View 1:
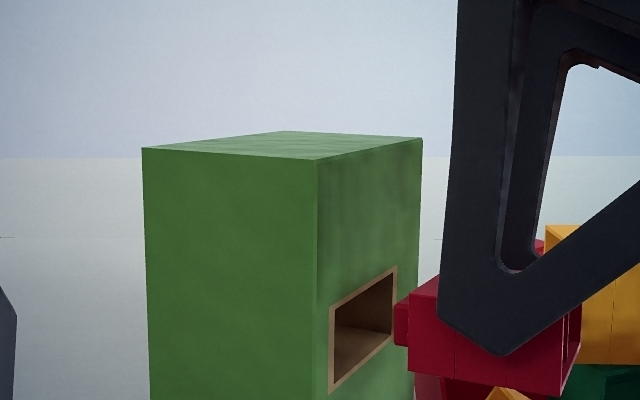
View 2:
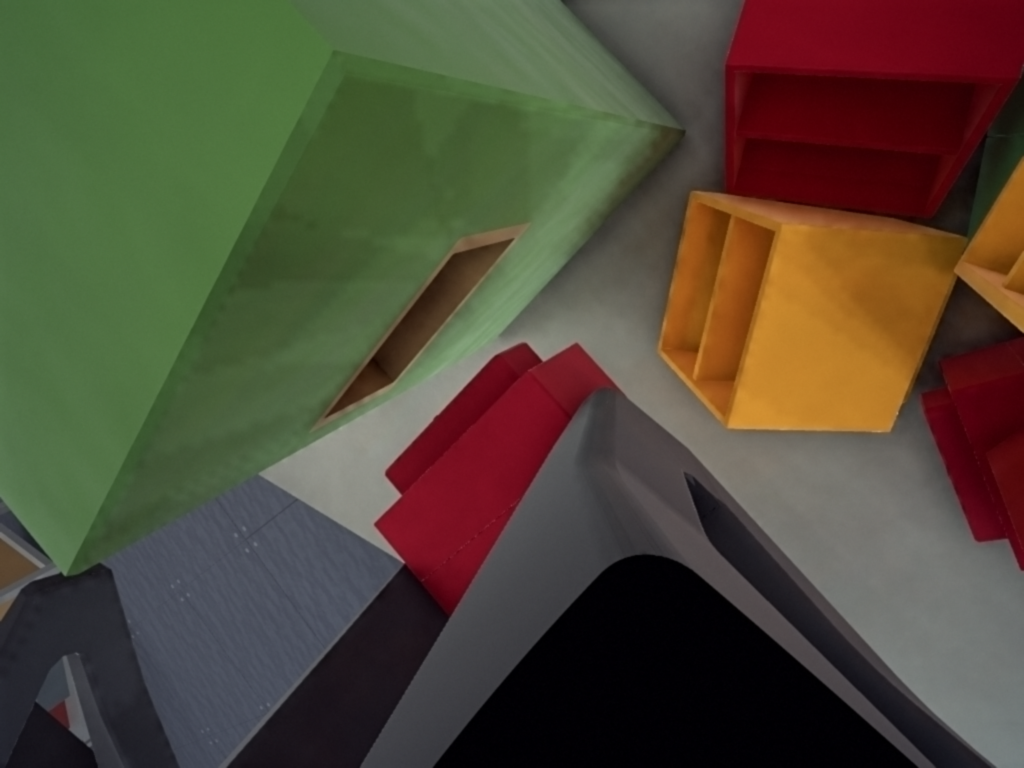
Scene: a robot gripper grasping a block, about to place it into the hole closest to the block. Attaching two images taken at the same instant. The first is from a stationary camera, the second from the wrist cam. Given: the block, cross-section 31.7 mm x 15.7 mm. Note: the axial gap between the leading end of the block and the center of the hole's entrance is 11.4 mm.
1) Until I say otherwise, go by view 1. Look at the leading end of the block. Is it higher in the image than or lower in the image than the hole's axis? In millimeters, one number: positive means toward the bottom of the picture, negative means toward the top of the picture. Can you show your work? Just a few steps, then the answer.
Leading end at (413, 310), hole at (365, 323)
Gap along the axis ≈ 11.4 mm
Pushed straight in, it lands at (365, 301)
Its miss has a component of 21.4 px toward the top of the picture
Scale that way ≈ 4.43 px/mm
Offset = 21.4 / 4.43 = 4.8 mm
Answer: -4.8
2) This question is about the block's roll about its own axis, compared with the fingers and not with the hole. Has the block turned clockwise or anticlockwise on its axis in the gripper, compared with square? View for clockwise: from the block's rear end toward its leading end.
anticlockwise
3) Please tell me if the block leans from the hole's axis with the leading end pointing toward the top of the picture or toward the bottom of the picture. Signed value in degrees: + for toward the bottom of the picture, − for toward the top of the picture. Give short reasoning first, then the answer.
Leading end at (413, 310)
30 mm back along its center line: (556, 329)
If it were straight, that would be at (555, 334)
The difference has a component of 5.9 px toward the top of the picture
At about 5.06 px/mm, that's 5.9 / 5.06 = 1.2 mm
Its rear end leans asin(1.2 / 30) = 2° that way, so its leading end points toward the bottom of the picture
Answer: 2
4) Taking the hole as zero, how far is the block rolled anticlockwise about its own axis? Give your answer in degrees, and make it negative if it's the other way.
-3
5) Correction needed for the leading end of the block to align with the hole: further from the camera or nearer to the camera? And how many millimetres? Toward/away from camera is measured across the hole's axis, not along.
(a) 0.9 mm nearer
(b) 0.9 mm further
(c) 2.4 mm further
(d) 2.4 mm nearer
c
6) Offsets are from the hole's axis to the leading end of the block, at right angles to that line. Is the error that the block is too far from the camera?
No
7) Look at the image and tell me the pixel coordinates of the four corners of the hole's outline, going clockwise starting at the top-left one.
(334, 309), (393, 271), (391, 335), (333, 384)
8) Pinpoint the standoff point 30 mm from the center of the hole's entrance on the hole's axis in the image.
(497, 348)
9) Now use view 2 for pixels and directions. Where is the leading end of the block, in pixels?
(450, 408)
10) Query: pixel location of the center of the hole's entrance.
(417, 330)
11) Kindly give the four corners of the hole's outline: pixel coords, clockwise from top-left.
(453, 253), (515, 237), (393, 382), (323, 419)
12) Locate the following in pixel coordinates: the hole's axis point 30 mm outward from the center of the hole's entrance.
(566, 495)
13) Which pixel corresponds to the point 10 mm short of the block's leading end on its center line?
(502, 467)
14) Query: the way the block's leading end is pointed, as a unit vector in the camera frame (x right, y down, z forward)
[-0.66, -0.74, 0.10]
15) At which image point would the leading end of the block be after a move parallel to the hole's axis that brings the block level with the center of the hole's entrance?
(392, 342)
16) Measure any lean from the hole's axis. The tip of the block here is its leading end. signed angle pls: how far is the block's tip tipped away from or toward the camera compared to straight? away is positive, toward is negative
+2°
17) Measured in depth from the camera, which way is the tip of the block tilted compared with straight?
Away from the camera
